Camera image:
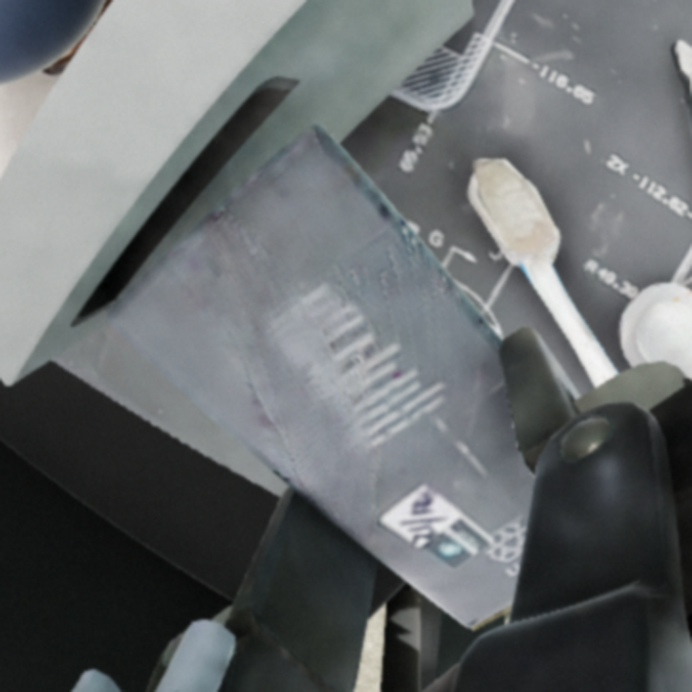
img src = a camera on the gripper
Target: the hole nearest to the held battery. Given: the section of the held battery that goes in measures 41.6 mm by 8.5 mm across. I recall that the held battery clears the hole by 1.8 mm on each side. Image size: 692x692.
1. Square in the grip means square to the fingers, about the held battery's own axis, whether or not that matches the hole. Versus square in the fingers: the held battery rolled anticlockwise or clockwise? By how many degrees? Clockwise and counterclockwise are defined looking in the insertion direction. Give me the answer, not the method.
clockwise, 7°
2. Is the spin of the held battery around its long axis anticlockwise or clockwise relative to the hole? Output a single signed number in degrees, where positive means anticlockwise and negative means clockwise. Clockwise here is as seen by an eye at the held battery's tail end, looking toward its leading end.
-11
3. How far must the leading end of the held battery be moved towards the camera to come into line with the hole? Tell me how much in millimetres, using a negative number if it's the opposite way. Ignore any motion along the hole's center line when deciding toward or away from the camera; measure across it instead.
+0.5
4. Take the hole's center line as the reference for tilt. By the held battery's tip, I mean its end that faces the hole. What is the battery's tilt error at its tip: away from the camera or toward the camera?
The tip is off by 12° toward the camera.
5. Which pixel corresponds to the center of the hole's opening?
(171, 210)
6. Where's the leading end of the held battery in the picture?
(200, 216)
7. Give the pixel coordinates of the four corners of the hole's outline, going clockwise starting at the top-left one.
(258, 86), (291, 90), (114, 300), (70, 324)
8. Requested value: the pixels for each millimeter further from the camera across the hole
1.7
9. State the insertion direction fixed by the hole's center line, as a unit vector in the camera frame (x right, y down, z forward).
[-0.69, -0.72, -0.12]
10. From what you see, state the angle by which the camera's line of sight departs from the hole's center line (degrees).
76°
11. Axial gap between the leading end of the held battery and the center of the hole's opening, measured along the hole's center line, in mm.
3.5 mm
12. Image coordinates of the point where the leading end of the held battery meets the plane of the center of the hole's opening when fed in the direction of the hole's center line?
(184, 198)
